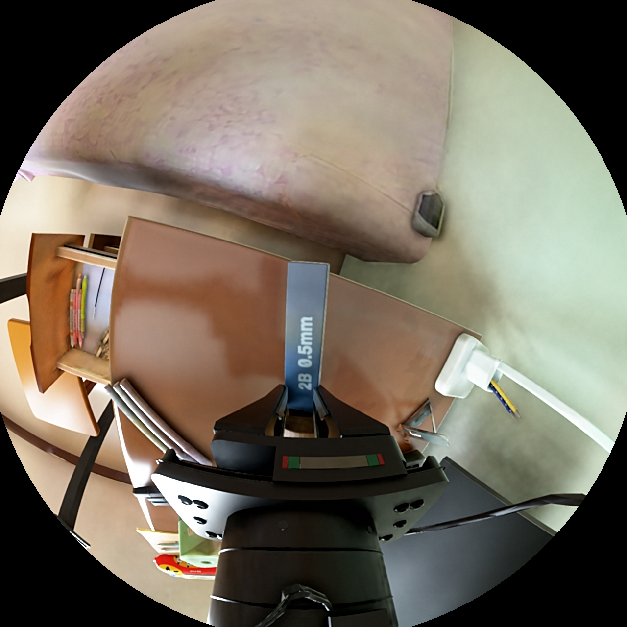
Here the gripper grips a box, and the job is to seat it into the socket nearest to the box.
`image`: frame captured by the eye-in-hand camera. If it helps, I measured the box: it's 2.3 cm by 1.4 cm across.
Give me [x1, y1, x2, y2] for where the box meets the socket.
[200, 280, 370, 450]
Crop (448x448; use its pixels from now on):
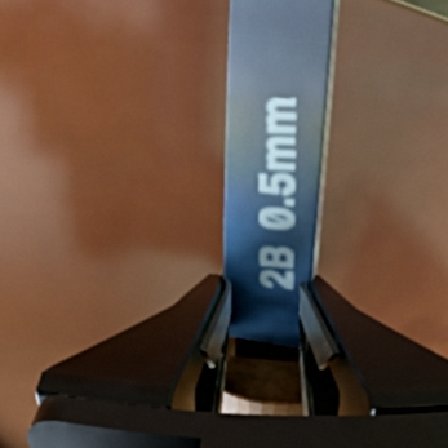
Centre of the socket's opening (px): x=274, y=343
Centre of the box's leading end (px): x=268, y=328
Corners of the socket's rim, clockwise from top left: x=236, y=324, x=316, y=331, x=315, y=363, x=229, y=355
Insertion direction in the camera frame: [-0.08, 0.96, 0.25]
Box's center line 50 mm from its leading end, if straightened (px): x=279, y=167
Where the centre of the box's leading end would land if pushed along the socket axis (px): x=267, y=341
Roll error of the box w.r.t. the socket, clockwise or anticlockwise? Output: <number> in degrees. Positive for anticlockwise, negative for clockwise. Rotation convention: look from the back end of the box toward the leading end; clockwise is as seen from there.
-8
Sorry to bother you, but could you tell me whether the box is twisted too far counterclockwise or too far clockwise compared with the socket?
Clockwise
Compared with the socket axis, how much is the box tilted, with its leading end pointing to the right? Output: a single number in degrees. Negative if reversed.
1
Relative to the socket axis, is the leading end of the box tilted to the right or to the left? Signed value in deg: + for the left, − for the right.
-1
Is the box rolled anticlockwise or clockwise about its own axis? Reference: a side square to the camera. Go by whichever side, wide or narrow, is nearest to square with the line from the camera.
Clockwise
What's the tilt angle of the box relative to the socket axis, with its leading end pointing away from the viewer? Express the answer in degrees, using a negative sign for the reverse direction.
1
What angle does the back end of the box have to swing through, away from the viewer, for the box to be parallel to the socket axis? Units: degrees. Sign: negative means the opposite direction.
1
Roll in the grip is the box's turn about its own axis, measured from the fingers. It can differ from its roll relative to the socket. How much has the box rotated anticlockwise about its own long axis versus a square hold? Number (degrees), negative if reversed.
-12
